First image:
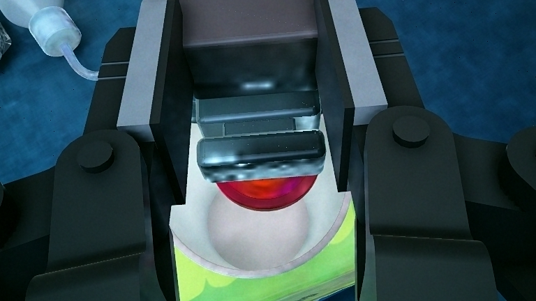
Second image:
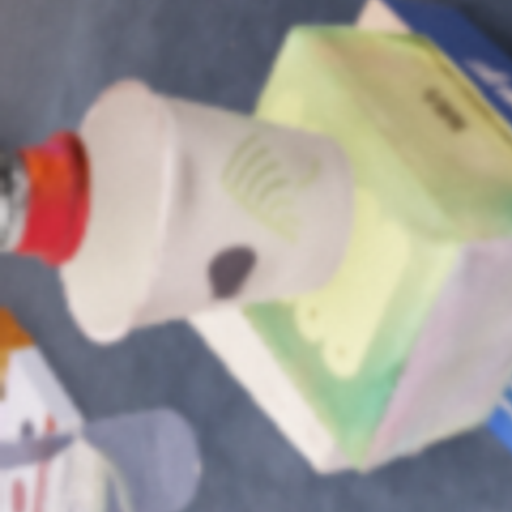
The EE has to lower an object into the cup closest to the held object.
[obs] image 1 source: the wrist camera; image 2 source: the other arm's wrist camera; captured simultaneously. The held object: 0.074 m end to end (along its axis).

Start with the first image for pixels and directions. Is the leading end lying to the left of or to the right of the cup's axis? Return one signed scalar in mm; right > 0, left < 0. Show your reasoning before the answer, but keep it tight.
Leading end at [265, 160], cup at [251, 174]
Gap along the axis ≈ 13.5 mm
Pushed straight in, it lands at [267, 172]
Its miss has a component of 15.5 px right
Scale that way ≈ 2.74 px/mm
Offset = 15.5 / 2.74 = 5.7 mm
Final answer: 5.7
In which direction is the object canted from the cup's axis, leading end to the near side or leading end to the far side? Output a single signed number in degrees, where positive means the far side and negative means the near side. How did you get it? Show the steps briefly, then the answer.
Leading end at [265, 160]
50 mm back along its center line: [256, 87]
If it were straight, that would be at [258, 96]
The difference has a component of 9.5 px to the far side
At about 3.63 px/mm, that's 9.5 / 3.63 = 2.6 mm
Its tail end leans asin(2.6 / 50) = 3° that way, so its leading end points to the near side
Final answer: -3
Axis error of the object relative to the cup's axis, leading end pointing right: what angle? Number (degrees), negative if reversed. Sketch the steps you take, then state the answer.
Leading end at [265, 160]
50 mm back along its center line: [256, 87]
If it were straight, that would be at [258, 96]
The difference has a component of 0.4 px left
At about 4.02 px/mm, that's 0.4 / 4.02 = 0.1 mm
Its tail end leans asin(0.1 / 50) = 0° that way
Final answer: 0
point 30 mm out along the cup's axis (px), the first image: [245, 146]
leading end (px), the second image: [68, 197]
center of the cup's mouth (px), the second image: [109, 211]
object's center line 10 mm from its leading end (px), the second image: [41, 199]
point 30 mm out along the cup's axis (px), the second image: [27, 213]
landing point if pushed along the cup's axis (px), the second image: [104, 196]
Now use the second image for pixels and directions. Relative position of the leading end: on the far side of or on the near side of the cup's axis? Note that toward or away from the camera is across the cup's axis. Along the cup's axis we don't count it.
far side
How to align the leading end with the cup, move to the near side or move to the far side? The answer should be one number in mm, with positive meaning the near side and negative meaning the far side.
3.9
